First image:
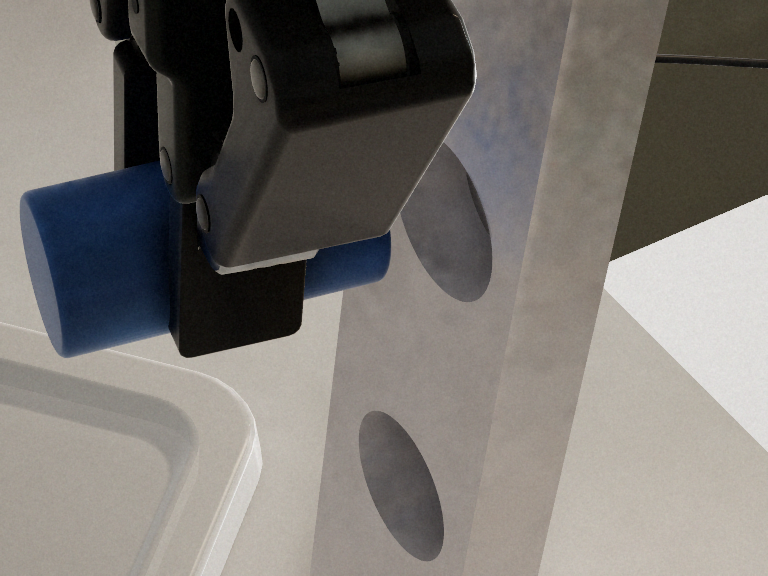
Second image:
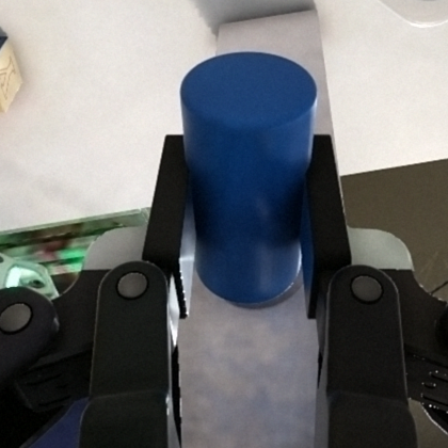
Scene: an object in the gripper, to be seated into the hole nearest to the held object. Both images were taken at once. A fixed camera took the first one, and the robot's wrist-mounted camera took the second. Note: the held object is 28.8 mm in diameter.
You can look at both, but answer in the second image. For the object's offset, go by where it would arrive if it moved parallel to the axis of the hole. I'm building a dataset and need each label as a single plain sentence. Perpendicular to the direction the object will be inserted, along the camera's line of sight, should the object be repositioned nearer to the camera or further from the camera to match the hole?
It should be repositioned further from the camera.
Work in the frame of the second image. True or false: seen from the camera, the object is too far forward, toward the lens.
True
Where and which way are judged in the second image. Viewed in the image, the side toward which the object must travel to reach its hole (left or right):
Right
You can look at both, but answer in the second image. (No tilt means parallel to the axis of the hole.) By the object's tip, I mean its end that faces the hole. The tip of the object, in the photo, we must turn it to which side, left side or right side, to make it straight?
right
